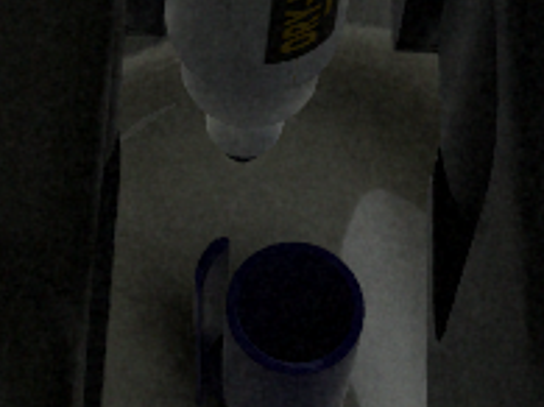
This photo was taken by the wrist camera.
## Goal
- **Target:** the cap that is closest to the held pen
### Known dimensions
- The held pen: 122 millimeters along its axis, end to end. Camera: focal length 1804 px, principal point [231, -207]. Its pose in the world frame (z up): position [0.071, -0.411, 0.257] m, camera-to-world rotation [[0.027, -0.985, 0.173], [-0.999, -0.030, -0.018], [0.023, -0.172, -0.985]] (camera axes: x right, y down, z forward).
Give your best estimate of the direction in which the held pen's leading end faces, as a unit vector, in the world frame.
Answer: [-0.43, 0.00, -0.90]

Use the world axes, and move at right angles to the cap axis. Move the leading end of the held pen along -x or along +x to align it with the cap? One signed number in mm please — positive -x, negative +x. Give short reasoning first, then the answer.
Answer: Move right ≈ 7.4 mm, along [-0.09, -0.99, 0.05]
Move to the far side ≈ -0.1 mm, along [0.87, -0.11, -0.48]
x: 7.4 × -0.09 + -0.1 × 0.87 = -0.8 mm
So: 0.8

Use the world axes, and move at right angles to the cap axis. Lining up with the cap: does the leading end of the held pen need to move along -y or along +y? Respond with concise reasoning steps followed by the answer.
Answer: Move right ≈ 7.4 mm, along [-0.09, -0.99, 0.05]
Move to the far side ≈ -0.1 mm, along [0.87, -0.11, -0.48]
y: 7.4 × -0.99 + -0.1 × -0.11 = -7.3 mm
So: -y

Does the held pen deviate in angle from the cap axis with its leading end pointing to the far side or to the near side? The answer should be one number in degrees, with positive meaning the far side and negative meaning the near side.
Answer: 3

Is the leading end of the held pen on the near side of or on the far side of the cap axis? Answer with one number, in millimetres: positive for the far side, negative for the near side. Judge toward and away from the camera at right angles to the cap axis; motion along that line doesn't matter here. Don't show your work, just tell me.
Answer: 0.1

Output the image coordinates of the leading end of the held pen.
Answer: [240, 155]

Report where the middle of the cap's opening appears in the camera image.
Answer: [295, 305]

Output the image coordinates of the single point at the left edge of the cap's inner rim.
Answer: [236, 298]

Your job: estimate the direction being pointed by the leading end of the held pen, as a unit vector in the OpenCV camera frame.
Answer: [-0.04, 0.58, 0.81]

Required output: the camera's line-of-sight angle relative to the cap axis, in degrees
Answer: 23°

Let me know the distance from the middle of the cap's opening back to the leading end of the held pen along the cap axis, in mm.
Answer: 33.5 mm

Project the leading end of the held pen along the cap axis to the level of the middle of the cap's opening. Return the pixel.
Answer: [230, 296]

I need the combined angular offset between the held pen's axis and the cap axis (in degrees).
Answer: 3°
